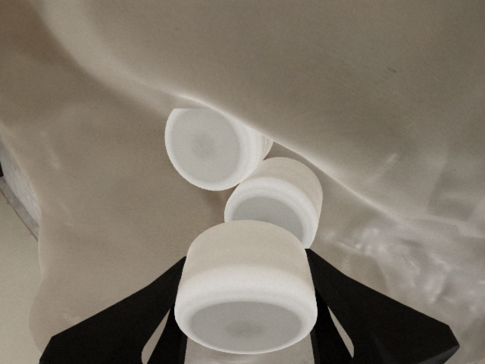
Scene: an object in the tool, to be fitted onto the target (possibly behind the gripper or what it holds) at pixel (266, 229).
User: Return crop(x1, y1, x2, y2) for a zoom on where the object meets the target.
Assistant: crop(120, 110, 340, 330)
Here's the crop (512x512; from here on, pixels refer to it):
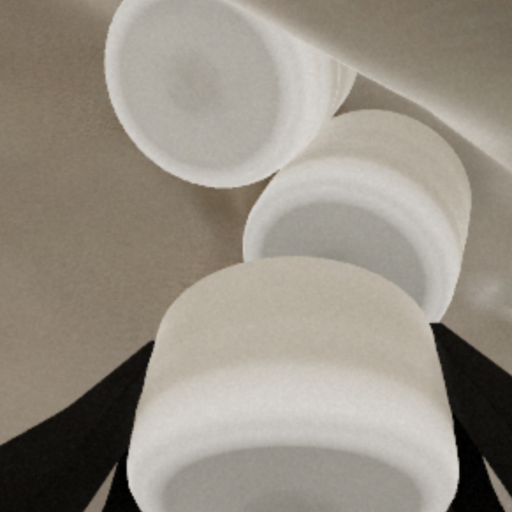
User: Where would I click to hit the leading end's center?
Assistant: (295, 367)
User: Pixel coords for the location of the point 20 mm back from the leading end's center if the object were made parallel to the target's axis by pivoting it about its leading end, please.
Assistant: (254, 446)
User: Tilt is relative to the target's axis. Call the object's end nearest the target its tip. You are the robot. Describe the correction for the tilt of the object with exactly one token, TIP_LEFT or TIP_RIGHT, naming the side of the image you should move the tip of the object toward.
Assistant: TIP_RIGHT
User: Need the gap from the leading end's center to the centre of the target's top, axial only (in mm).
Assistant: 30
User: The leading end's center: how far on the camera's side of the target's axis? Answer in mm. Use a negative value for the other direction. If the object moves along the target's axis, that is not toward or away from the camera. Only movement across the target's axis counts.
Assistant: 0
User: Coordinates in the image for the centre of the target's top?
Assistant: (341, 279)
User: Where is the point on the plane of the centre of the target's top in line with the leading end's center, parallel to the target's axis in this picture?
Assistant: (339, 277)
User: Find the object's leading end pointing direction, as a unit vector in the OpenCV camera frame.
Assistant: [0.03, -0.47, 0.88]
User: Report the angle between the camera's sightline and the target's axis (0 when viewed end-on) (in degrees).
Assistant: 40
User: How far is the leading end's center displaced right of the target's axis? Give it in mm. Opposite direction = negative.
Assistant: -1
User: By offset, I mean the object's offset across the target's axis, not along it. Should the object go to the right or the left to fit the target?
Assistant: It should go to the right.
